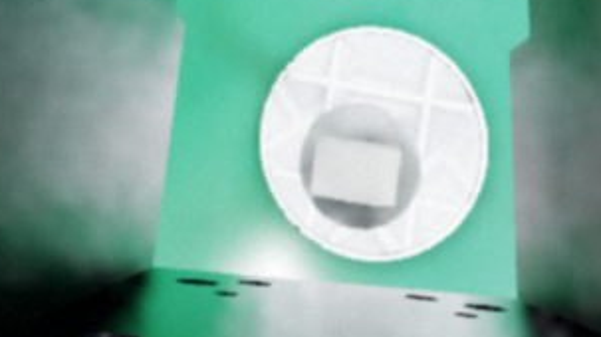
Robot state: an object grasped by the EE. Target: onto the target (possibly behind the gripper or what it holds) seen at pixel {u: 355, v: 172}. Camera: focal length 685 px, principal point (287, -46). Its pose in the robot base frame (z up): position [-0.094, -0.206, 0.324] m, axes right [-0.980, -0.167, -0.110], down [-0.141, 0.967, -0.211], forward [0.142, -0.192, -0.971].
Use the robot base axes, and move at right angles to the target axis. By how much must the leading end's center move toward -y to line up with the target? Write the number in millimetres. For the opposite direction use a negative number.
-5
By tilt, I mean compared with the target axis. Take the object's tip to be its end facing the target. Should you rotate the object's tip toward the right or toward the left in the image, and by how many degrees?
Toward the right, 6°
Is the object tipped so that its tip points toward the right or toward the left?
Its tip points toward the left.
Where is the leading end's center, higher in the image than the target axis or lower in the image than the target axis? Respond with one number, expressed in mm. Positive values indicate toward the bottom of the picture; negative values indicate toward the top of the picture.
-5
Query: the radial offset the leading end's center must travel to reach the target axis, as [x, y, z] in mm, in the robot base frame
[-2.9, 4.7, 0.0]
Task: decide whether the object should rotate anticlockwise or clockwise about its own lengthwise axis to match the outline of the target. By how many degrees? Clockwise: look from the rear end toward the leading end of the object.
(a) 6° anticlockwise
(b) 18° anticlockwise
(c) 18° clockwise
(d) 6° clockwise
d
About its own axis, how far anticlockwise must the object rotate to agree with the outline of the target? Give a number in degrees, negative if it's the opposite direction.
-6
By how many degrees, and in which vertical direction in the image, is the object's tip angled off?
8° down
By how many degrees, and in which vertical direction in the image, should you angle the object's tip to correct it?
8° up
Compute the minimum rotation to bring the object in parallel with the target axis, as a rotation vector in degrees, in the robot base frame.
[-9, 5, 0]
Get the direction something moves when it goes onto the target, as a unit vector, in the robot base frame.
[0.00, 0.00, -1.00]
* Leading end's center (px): (339, 159)
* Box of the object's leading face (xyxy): [138, 25, 530, 313]
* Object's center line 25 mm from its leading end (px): (351, 147)
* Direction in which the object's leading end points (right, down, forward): [0.01, 0.35, 0.94]
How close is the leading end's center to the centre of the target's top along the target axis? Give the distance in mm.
Unclear from nearly end-on: roughly 23 to 40 mm. A side view would settle it.
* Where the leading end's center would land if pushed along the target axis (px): (345, 147)
